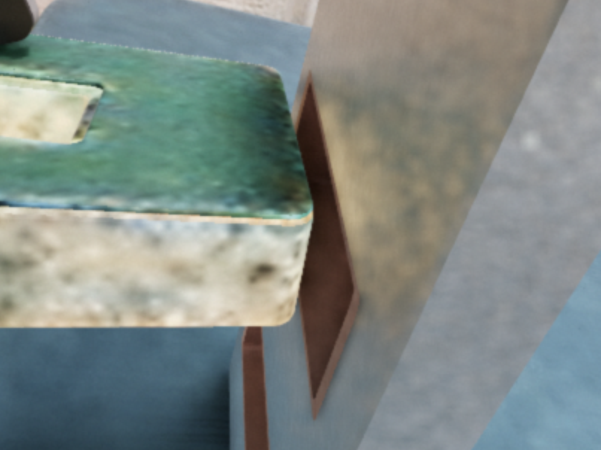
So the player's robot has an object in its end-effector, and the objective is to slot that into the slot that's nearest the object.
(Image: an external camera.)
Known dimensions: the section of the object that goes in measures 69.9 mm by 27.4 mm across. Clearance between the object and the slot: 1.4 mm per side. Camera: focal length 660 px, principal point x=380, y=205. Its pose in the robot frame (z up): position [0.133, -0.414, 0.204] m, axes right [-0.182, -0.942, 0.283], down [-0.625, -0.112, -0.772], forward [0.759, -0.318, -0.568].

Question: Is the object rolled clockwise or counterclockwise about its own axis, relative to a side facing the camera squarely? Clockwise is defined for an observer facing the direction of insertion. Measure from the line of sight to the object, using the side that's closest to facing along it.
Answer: Clockwise

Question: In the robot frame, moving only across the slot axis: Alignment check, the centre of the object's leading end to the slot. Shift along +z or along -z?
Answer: -z

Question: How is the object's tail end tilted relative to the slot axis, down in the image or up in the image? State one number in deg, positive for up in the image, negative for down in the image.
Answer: -3

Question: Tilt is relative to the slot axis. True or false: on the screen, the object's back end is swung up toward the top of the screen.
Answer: False

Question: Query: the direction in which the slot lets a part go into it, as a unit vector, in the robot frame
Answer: [0.00, -1.00, 0.00]

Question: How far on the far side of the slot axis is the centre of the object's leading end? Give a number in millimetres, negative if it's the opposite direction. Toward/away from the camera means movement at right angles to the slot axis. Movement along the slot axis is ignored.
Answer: 9.3

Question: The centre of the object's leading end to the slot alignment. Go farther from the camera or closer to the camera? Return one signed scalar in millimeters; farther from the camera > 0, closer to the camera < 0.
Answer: -9.3

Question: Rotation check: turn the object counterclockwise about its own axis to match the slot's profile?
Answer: No

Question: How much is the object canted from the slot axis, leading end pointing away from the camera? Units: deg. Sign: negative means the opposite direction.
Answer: -1

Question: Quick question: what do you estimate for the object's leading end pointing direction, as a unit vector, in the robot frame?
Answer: [0.01, -1.00, 0.05]

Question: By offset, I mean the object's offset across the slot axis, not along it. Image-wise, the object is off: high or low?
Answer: High

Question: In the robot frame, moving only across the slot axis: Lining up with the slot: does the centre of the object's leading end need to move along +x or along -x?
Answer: -x
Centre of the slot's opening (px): x=311, y=219
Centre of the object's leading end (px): x=288, y=180
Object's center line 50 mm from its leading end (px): x=49, y=162
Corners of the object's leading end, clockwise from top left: x=283, y=69, x=318, y=212, x=295, y=324, x=269, y=160
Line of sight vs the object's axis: 81°
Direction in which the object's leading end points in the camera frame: [0.95, 0.07, 0.30]
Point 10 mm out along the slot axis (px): x=265, y=214
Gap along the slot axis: 4.2 mm
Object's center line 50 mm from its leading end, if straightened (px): x=49, y=150
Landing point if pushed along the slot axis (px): x=306, y=182
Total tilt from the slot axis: 3°
